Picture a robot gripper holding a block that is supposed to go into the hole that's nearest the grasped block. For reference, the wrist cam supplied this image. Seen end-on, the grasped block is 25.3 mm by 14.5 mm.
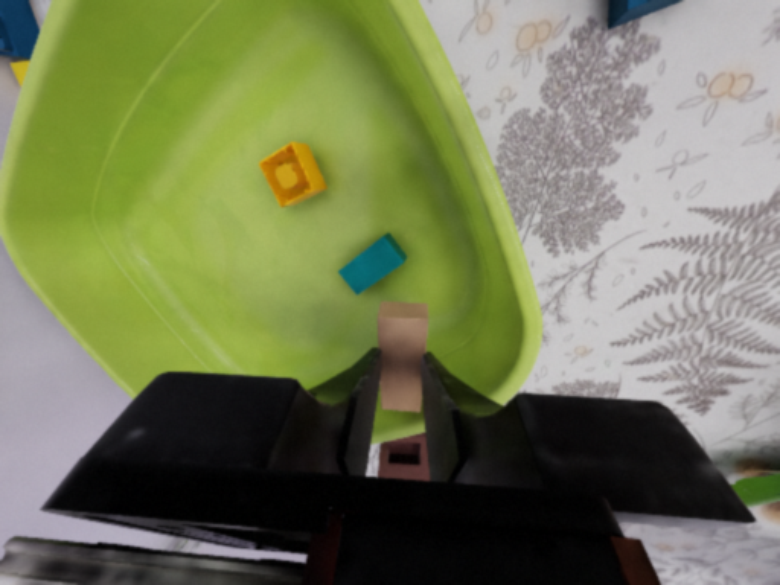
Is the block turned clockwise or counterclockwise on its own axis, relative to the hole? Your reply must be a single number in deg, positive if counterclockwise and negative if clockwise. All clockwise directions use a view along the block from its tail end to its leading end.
-2
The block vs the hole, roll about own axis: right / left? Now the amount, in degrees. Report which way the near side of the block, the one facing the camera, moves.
Left, 2 deg
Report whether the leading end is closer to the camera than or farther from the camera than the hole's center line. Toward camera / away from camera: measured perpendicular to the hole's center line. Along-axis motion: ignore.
Farther
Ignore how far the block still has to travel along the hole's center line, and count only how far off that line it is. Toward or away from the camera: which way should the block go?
Toward the camera
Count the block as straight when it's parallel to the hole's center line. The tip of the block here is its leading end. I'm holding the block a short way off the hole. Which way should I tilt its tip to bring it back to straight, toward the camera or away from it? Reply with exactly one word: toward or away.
away
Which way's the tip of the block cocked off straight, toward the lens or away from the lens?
Toward
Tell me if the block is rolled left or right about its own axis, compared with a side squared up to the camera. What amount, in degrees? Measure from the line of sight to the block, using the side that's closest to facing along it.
Left, 3 deg
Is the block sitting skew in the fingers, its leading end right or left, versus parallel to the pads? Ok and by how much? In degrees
0 deg
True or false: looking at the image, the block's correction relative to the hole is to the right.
True
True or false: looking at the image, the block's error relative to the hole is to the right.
False
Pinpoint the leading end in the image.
[401, 401]
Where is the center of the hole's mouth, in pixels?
[404, 452]
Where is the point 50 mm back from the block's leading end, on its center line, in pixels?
[402, 345]
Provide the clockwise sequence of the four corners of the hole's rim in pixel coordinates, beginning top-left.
[388, 441], [420, 442], [420, 465], [386, 463]
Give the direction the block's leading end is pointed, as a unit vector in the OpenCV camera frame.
[0.01, 0.84, 0.54]
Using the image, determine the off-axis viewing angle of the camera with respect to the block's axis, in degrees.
35 deg
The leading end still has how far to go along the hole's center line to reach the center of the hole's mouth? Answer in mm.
Hard to tell from this far: roughly 67 to 93 mm. A closer look would help.
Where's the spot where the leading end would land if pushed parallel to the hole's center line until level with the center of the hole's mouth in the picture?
[400, 445]
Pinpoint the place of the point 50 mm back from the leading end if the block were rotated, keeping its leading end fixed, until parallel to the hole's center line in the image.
[402, 355]
